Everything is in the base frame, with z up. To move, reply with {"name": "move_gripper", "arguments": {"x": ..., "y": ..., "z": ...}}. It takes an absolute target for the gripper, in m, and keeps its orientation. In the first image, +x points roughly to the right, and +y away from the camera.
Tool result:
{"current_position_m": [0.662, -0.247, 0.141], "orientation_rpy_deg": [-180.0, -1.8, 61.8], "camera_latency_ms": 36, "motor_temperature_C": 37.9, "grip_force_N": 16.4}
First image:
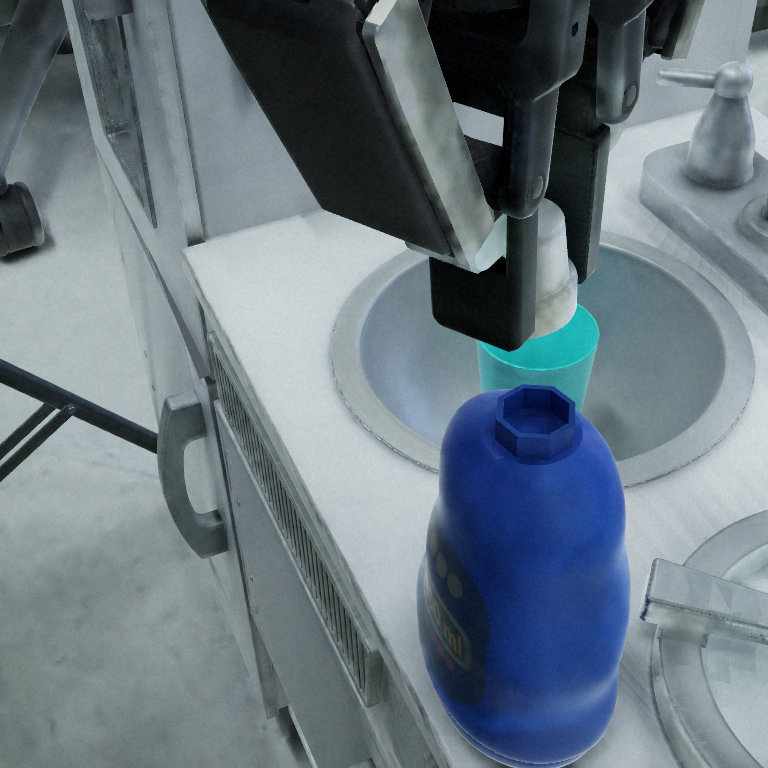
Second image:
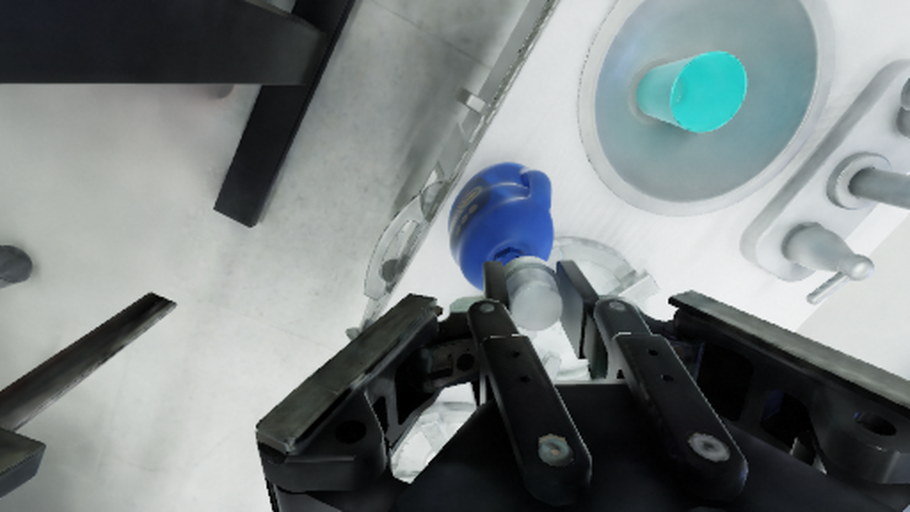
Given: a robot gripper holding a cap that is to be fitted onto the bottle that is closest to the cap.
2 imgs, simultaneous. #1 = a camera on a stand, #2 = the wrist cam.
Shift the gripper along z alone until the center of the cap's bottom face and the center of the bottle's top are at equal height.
{"name": "move_gripper", "arguments": {"x": 0.662, "y": -0.247, "z": 0.113}}
